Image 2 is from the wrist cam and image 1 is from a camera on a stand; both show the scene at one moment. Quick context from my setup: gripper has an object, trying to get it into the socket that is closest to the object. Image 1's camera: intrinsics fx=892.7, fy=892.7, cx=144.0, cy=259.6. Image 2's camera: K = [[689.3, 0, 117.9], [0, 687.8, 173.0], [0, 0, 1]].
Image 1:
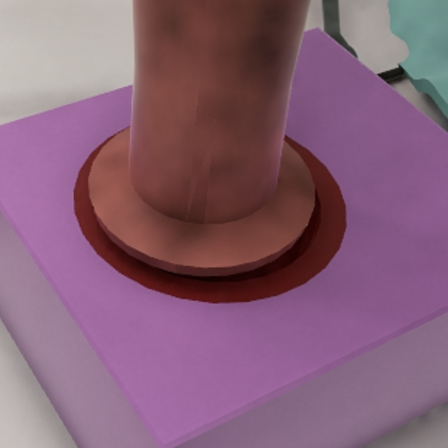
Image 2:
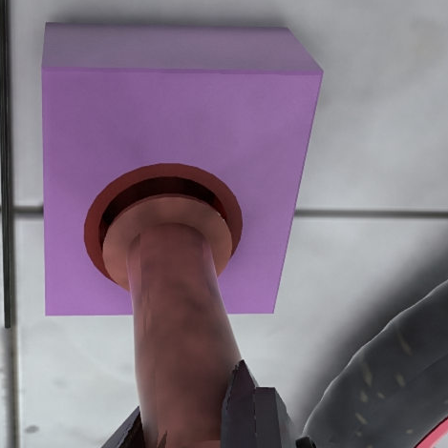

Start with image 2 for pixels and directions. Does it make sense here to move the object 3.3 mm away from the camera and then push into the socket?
No. That move goes the wrong way. Move the object 3.3 mm towards the camera. Then push it straight in.
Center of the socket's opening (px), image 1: (210, 198)
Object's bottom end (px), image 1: (200, 194)
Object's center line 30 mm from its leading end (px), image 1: (213, 64)
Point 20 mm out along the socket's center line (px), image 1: (221, 118)
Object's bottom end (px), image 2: (166, 245)
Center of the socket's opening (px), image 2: (163, 232)
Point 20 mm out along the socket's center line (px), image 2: (170, 269)
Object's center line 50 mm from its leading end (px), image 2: (186, 358)
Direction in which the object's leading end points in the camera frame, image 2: [-0.05, -0.53, 0.85]
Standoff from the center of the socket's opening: 3.2 mm
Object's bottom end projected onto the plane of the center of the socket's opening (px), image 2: (165, 239)
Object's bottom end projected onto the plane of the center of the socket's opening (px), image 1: (198, 206)

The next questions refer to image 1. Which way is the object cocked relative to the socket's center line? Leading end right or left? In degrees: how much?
Right, 1.4°
